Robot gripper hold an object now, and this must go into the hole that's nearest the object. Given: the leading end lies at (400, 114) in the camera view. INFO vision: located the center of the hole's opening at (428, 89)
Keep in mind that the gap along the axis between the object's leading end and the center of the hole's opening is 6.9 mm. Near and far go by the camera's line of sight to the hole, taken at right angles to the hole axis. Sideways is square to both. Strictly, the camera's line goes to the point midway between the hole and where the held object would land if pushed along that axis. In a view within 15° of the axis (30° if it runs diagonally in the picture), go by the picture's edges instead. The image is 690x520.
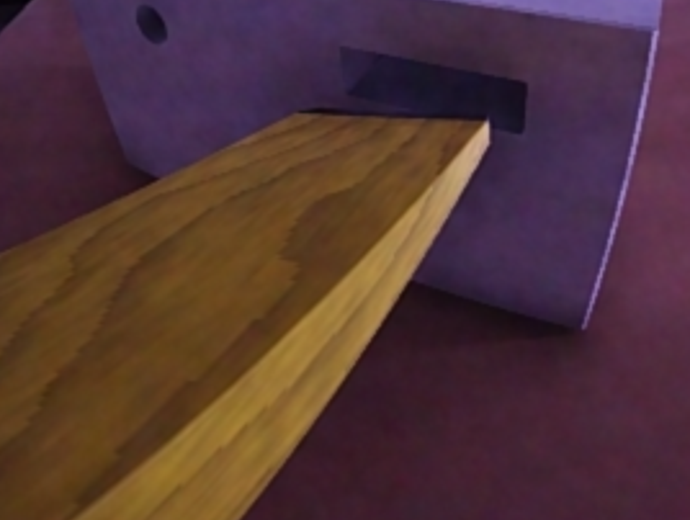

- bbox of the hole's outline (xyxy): [338, 45, 527, 135]
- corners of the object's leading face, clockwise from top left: (319, 105), (491, 110), (492, 123), (320, 117)
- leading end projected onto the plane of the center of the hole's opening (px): (422, 86)
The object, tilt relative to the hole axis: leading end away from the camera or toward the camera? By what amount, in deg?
away, 15.1°
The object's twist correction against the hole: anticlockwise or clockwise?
The twist correction is clockwise.
